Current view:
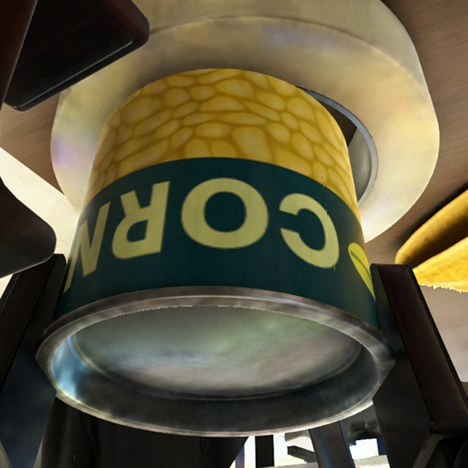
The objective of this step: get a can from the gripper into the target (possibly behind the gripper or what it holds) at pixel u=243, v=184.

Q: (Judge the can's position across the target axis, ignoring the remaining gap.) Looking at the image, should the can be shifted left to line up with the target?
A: No
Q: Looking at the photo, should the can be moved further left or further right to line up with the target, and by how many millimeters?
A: Further right, 6 mm
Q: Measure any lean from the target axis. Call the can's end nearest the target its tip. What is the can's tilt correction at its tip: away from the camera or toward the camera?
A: The tip needs 4.6° toward the camera.
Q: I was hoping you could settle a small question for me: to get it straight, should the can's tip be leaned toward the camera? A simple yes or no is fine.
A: Yes
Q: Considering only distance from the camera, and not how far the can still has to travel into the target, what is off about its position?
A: It is too close to the camera
